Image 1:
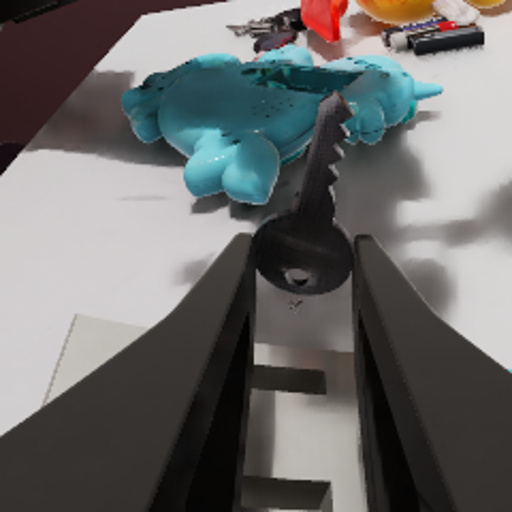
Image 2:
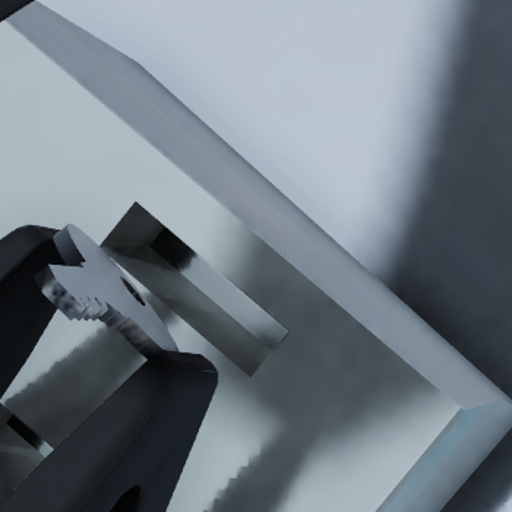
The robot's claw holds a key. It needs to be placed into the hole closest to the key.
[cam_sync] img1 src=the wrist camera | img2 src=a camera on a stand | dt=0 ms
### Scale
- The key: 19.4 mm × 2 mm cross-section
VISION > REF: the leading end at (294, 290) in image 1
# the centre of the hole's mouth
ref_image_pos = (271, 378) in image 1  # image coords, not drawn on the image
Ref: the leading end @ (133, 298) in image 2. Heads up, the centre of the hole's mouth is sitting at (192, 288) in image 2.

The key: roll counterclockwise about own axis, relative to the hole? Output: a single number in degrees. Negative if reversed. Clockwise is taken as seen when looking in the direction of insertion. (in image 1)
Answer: -10.8
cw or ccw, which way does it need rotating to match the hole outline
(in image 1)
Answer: ccw
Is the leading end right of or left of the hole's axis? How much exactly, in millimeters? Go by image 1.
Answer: Right, 0.6 mm
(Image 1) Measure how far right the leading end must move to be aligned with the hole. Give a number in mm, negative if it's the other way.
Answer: -0.6
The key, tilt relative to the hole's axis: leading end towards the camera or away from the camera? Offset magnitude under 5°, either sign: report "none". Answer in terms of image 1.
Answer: none
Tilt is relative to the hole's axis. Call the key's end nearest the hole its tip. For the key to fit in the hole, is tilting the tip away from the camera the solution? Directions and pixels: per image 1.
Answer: Yes
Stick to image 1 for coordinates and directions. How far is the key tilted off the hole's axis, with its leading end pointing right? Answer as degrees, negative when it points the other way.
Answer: -0.2
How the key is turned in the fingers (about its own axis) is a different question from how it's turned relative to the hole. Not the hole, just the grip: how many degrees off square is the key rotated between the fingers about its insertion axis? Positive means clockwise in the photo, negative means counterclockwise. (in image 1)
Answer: 9.0°
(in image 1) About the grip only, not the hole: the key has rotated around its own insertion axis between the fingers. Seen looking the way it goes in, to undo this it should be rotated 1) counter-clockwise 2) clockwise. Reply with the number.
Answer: 1
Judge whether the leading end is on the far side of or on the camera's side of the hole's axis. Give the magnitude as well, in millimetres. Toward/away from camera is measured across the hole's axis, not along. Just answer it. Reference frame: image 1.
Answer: Camera's side, 0.2 mm
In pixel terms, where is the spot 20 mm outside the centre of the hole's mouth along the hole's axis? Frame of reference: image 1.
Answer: (284, 322)
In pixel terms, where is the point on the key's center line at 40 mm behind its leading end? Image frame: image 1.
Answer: (335, 106)
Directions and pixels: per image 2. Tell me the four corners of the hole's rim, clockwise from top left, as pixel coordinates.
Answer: (135, 200), (288, 331), (250, 377), (98, 247)
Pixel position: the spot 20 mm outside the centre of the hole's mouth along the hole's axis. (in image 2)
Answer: (152, 291)
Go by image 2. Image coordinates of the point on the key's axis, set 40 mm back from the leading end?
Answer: (56, 289)
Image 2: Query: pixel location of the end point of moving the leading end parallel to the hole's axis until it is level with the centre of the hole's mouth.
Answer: (194, 293)
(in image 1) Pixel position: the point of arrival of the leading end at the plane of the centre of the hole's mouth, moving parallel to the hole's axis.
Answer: (274, 379)
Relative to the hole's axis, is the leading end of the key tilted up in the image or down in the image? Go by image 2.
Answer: Down
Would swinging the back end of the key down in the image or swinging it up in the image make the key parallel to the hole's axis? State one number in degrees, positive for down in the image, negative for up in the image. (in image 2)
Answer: 2.4
